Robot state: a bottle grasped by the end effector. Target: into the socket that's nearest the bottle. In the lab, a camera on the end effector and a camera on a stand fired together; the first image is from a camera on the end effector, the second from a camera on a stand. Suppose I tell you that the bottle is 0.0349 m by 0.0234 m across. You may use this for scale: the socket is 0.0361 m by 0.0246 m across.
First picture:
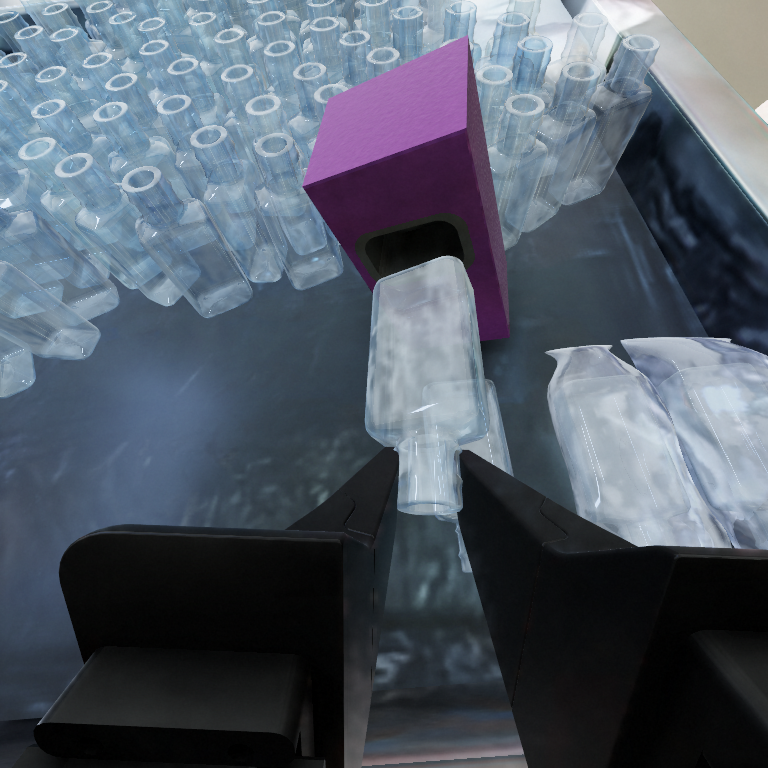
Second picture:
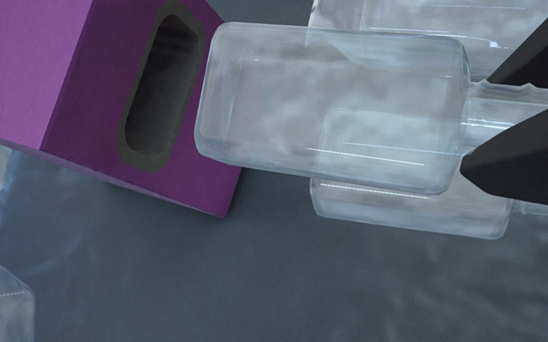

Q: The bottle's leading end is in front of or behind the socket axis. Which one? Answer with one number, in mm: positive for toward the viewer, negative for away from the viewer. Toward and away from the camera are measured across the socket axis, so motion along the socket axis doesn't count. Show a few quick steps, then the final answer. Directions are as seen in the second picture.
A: The second picture: leading end at (218, 93), socket at (164, 88)
The first picture: leading end at (422, 286), socket at (414, 253)
Let g be the gap along the axis, d the offset away from the second picture's camera, and s the offset downward in the second picture
s ≈ -2.2 mm
In the second picture it looks 13.8 mm out along the axis: 0.87 g + 0.5 d = 13.8
In the first picture it looks 4.2 mm across the axis (right is positive): 0.57 d - 0.82 s = 4.2
Solving: g = 13.4 mm, d = 4.2 mm
So: -4.2
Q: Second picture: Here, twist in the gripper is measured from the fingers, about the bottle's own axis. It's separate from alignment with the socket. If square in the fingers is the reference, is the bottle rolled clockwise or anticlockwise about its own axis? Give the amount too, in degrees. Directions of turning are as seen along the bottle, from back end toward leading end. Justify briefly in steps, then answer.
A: Across its leading end, its midline runs from (206, 157) to (231, 30)
Square in the fingers, that would run from (193, 145) to (241, 46)
So it's rolled about 27° anticlockwise
So: Anticlockwise, 27°
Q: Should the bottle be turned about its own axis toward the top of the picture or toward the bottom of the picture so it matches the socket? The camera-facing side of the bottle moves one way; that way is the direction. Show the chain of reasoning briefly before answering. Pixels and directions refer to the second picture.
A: Across its leading end, its midline runs from (206, 157) to (231, 30)
Matched to the socket, that would run from (204, 156) to (233, 32)
So it's rolled about 4° toward the bottom of the picture
So: Up
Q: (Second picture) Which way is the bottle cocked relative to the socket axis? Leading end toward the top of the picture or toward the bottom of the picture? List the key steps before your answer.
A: Leading end at (218, 93)
50 mm back along its center line: (410, 115)
If it were straight, that would be at (406, 139)
The difference has a component of 24.3 px toward the top of the picture
At about 4.3 px/mm, that's 24.3 / 4.3 = 5.7 mm
Its back end leans asin(5.7 / 50) = 7° that way, so its leading end points toward the bottom of the picture
So: Down
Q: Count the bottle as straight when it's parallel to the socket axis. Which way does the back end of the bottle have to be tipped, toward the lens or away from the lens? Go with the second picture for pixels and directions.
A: Away from the lens
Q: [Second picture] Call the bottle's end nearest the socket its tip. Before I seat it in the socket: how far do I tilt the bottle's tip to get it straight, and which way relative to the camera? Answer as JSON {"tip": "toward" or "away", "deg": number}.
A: {"tip": "toward", "deg": 2}
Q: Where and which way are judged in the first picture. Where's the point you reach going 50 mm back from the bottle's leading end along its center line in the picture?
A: (425, 403)
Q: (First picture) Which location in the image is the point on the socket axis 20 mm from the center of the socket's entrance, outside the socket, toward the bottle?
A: (410, 295)
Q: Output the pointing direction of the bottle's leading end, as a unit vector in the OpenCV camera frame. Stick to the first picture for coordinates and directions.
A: [0.03, -0.86, 0.51]
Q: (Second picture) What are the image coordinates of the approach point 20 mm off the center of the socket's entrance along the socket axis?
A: (232, 105)
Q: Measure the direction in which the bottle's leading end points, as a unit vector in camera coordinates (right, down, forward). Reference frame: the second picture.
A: [-0.92, -0.14, 0.37]
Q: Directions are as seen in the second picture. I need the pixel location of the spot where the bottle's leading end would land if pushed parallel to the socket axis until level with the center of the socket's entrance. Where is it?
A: (174, 82)
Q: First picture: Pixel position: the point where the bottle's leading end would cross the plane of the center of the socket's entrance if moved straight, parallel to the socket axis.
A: (424, 259)
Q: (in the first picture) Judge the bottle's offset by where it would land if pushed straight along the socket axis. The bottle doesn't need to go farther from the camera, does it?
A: No, it doesn't.
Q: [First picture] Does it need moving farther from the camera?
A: No.
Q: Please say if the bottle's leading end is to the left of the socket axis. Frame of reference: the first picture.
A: No
